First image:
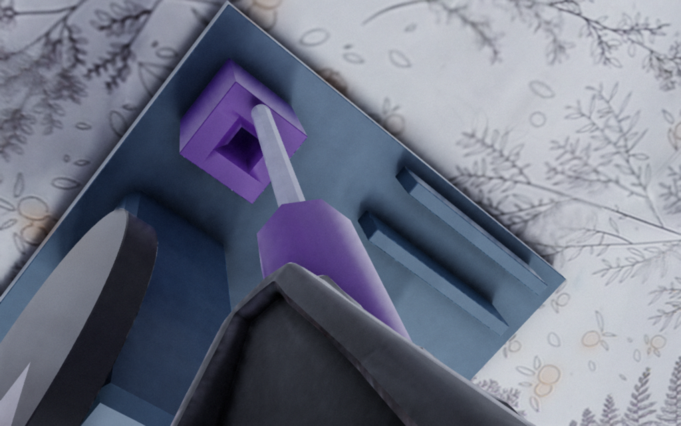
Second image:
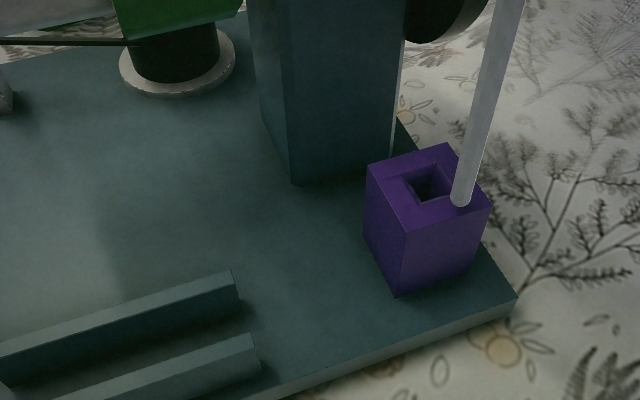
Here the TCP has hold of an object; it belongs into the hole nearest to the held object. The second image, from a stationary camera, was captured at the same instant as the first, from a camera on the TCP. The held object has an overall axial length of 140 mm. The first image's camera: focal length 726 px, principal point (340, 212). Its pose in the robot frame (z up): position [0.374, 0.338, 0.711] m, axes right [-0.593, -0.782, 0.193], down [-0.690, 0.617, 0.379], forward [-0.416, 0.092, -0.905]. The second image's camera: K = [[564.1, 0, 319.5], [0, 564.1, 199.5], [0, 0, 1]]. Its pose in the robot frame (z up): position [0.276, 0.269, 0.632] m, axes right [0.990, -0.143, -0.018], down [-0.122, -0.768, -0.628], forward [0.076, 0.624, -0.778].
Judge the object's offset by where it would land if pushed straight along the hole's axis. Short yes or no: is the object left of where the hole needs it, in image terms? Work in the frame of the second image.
No
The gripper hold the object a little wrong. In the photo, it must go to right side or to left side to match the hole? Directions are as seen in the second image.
Left side
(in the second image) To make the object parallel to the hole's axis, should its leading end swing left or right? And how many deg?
left, 0.7°
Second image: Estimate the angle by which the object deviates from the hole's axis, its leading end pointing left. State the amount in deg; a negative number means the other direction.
-0.7
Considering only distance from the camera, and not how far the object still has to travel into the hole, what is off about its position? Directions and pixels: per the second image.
It is too close to the camera
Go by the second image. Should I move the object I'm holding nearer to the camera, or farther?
I should move it farther.
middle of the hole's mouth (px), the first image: (244, 145)
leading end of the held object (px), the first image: (260, 111)
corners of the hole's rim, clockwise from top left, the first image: (240, 118), (272, 141), (247, 171), (216, 148)
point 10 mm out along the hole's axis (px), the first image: (247, 155)
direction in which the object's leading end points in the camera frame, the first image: [-0.19, -0.39, 0.90]
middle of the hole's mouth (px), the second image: (428, 184)
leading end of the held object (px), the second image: (458, 203)
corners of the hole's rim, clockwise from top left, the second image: (401, 175), (436, 164), (456, 192), (419, 204)
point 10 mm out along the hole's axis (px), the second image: (433, 159)
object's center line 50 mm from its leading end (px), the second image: (500, 42)
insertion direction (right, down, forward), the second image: [0.02, 0.63, 0.78]
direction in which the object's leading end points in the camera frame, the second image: [0.03, 0.63, 0.77]
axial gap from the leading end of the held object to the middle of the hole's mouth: 2.7 mm
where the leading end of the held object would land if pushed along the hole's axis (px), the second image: (457, 209)
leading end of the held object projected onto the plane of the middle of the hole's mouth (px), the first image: (259, 109)
